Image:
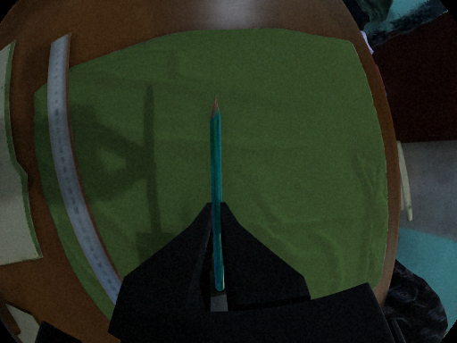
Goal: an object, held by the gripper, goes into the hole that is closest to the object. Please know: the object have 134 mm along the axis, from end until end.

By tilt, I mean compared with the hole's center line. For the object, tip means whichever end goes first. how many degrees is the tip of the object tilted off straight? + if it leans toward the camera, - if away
-2°
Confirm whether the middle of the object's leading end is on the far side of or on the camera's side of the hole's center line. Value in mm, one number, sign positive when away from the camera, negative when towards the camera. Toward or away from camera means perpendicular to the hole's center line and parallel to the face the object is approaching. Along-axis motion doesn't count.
-3
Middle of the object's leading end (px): [220, 288]
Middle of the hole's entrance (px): [220, 289]
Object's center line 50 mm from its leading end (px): [217, 228]
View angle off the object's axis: 50°
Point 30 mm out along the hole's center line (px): [218, 256]
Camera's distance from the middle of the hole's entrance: 15.2 cm
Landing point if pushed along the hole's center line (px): [220, 291]
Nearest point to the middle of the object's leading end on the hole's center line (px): [220, 286]
